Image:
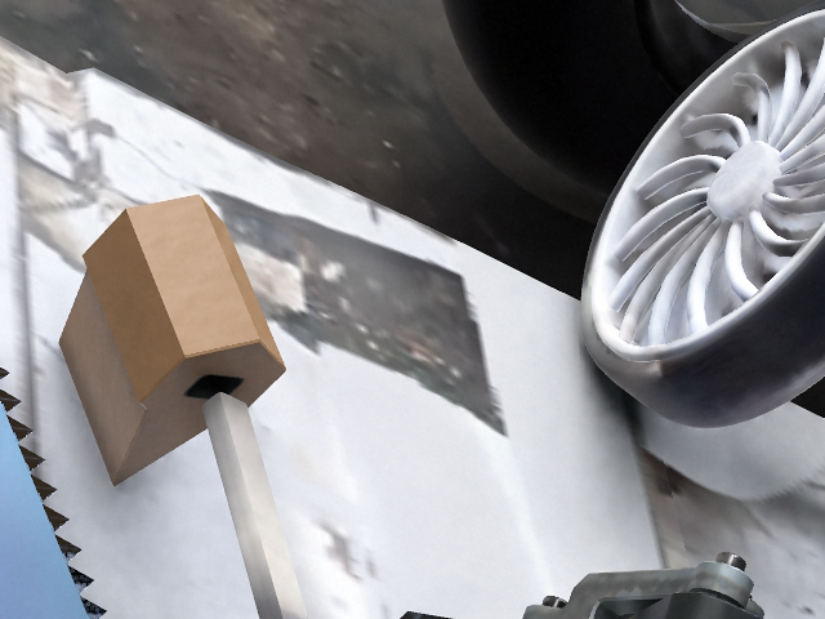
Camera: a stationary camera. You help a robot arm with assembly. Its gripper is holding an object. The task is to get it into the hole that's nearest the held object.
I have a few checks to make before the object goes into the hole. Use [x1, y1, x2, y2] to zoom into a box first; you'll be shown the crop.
[120, 310, 310, 500]
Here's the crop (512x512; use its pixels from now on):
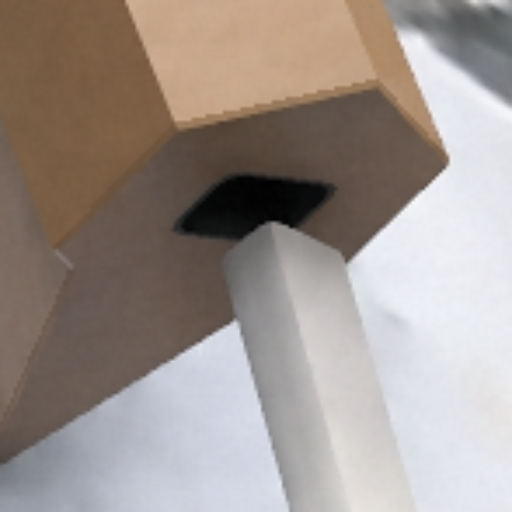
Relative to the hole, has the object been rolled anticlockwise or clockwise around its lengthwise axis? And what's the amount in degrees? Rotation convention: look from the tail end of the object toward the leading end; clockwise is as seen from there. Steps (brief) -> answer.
Across its leading end, its midline runs from (253, 277) to (308, 232)
Matched to the hole, that would run from (259, 279) to (302, 229)
So it's rolled about 11° clockwise
So: 11 deg clockwise
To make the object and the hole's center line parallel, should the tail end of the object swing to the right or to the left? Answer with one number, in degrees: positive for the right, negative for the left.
+5
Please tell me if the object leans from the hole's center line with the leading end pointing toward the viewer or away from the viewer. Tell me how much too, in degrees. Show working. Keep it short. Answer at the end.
If it were straight, the object would be seen about 61° from end-on
It's seen about 48° from end-on
Its tail end leans 61 - 48 = 13° toward the viewer, so its leading end points away from the viewer
So: 13 deg away
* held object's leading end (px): (281, 254)
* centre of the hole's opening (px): (254, 208)
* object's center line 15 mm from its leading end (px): (319, 389)
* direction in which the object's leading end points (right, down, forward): [-0.24, -0.70, 0.67]
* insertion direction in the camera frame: [-0.36, -0.80, 0.48]
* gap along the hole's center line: 4.0 mm
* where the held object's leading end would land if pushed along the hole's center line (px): (264, 215)
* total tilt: 14 deg
